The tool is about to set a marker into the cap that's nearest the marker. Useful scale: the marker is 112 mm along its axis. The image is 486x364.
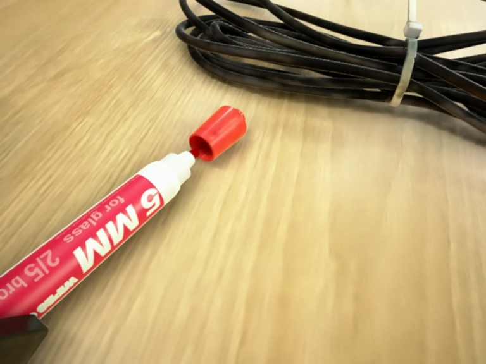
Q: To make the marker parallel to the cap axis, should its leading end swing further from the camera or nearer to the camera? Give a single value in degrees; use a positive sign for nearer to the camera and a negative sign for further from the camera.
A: +1
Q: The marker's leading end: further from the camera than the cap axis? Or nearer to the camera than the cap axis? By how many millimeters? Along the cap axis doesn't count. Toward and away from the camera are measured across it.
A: Nearer, 2.0 mm
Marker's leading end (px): (197, 147)
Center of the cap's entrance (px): (201, 148)
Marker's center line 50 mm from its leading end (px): (107, 222)
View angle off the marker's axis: 57 deg
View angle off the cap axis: 57 deg
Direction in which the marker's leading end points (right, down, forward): [0.57, -0.59, 0.57]
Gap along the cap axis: 2.5 mm
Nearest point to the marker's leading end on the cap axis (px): (197, 151)
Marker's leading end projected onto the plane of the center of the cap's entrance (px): (201, 144)
